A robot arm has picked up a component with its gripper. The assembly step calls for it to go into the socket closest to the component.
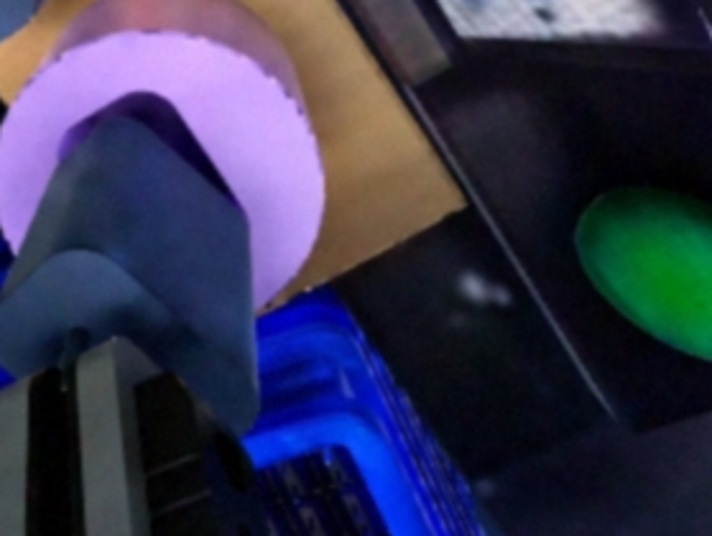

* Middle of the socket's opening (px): (153, 192)
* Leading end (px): (149, 206)
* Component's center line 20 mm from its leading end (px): (139, 263)
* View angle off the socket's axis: 25°
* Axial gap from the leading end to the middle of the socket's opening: 0.7 mm
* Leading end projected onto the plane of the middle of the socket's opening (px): (150, 205)
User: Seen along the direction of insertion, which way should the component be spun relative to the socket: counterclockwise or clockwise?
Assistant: It should be spun clockwise.
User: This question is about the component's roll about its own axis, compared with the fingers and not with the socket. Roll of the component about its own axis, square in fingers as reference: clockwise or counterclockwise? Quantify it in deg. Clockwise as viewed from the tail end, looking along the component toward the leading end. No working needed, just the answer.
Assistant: 16° counterclockwise
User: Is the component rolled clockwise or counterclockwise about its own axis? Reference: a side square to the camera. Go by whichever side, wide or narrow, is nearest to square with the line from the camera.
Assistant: Clockwise
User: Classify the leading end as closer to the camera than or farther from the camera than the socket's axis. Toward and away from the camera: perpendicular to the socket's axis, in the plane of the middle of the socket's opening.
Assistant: Farther
